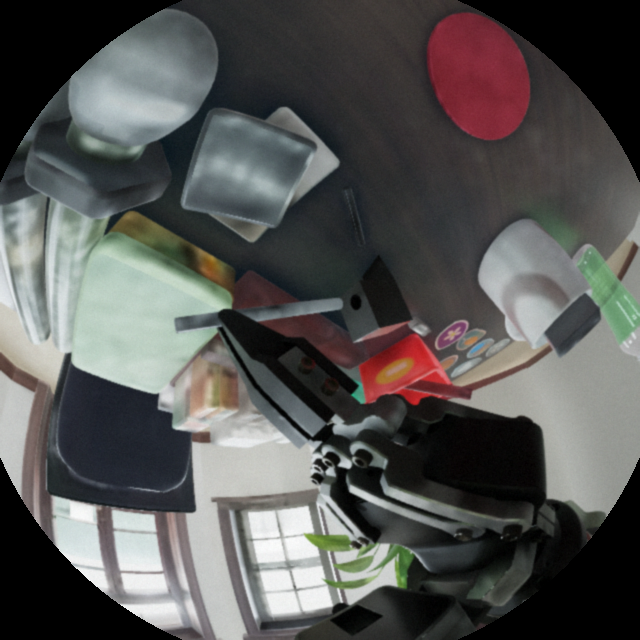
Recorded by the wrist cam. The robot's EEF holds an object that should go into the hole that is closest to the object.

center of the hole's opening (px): [355, 302]
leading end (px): [339, 303]
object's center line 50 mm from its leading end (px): [252, 314]
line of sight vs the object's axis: 50°
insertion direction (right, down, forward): [0.81, -0.13, 0.57]
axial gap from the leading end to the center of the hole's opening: 8 mm
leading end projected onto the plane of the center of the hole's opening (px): [351, 302]
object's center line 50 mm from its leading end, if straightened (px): [252, 314]
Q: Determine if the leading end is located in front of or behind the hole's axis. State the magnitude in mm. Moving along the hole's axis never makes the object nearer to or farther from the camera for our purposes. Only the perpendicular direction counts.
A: behind, 4 mm
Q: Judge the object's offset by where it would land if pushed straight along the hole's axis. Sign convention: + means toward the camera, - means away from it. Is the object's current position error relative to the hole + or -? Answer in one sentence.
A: The error is -.
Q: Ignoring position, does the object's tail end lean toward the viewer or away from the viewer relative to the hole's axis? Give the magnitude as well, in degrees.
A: 0°
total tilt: 0°
